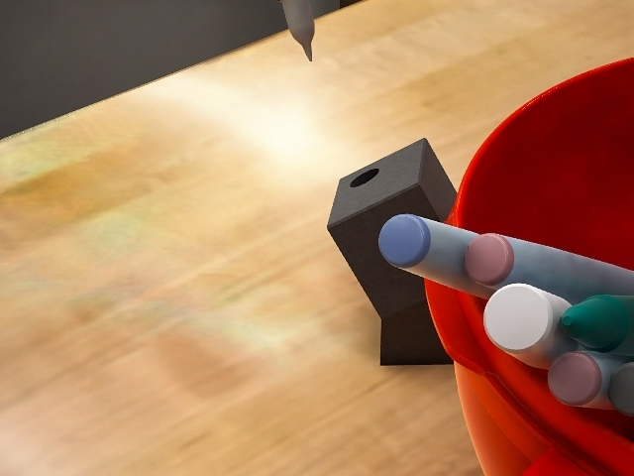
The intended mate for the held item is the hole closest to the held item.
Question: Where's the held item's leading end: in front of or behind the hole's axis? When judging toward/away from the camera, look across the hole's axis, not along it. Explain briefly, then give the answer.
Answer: Leading end at [311, 61], hole at [364, 178]
Gap along the axis ≈ 31.7 mm
Pushed straight in, it lands at [377, 176]
Its miss has a component of 5.5 px toward the viewer
Scale that way ≈ 1.21 px/mm
Offset = 5.5 / 1.21 = 4.5 mm
Answer: In front
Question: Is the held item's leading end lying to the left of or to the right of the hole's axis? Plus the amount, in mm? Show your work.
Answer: Leading end at [311, 61], hole at [364, 178]
Gap along the axis ≈ 31.7 mm
Pushed straight in, it lands at [377, 176]
Its miss has a component of 12.4 px to the right
Scale that way ≈ 4.25 px/mm
Offset = 12.4 / 4.25 = 2.9 mm
Answer: 2.9 mm right
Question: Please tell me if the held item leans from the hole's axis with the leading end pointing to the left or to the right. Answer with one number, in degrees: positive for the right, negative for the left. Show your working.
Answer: Leading end at [311, 61]
10 mm back along its center line: [299, 18]
If it were straight, that would be at [289, 23]
The difference has a component of 11.8 px to the right
At about 4.41 px/mm, that's 11.8 / 4.41 = 2.7 mm
Its back end leans asin(2.7 / 10) = 16° that way, so its leading end points to the left
Answer: -16
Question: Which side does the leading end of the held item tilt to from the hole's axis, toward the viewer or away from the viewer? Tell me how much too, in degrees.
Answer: 17 degrees toward
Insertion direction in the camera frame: [0.49, 0.82, 0.30]
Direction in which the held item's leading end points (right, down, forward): [0.26, 0.97, 0.02]
